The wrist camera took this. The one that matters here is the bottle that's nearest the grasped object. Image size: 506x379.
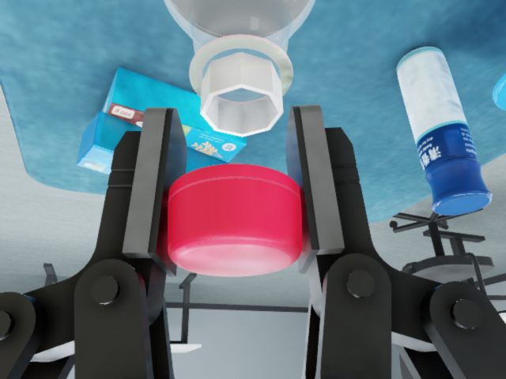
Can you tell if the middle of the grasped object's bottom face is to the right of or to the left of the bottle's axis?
left
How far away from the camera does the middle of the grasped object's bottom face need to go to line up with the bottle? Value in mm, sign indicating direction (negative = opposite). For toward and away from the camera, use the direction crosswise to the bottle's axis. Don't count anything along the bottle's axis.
11.8
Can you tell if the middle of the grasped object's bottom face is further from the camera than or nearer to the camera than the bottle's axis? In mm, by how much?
11.8 mm nearer
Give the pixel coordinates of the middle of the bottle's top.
[241, 112]
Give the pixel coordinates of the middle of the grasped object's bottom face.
[235, 196]
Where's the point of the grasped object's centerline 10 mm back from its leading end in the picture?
[235, 236]
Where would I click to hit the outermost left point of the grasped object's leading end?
[169, 197]
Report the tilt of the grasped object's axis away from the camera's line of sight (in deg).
64
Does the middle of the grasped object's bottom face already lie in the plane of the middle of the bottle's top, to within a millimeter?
no
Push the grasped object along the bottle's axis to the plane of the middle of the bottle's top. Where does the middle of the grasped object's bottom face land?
[234, 86]
